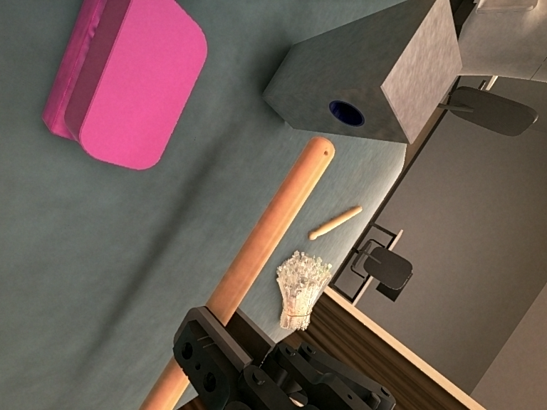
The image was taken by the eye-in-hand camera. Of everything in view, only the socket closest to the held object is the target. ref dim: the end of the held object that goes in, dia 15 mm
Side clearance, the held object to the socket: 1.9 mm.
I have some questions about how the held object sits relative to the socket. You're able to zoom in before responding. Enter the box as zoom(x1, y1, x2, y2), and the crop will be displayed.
zoom(240, 30, 430, 220)
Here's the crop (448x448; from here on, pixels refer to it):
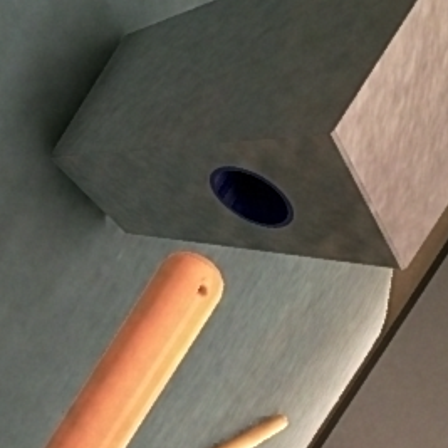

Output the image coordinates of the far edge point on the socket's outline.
[240, 214]

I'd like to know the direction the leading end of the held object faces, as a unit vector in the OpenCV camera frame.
[0.53, -0.84, -0.02]

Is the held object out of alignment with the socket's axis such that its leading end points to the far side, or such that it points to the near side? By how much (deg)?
0°

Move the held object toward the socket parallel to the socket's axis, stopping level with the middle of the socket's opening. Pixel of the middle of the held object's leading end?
[254, 180]

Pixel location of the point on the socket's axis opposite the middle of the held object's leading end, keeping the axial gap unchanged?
[202, 274]

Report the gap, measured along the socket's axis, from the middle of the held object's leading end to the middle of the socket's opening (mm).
20.6 mm

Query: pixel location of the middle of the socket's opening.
[250, 198]

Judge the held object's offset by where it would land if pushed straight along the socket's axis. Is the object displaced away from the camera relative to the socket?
No

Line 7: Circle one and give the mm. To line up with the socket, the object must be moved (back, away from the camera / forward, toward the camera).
Back, away from the camera, 7.9 mm

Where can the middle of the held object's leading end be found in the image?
[202, 261]

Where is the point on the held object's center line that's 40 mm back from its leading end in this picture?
[104, 416]

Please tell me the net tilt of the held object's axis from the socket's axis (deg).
0°
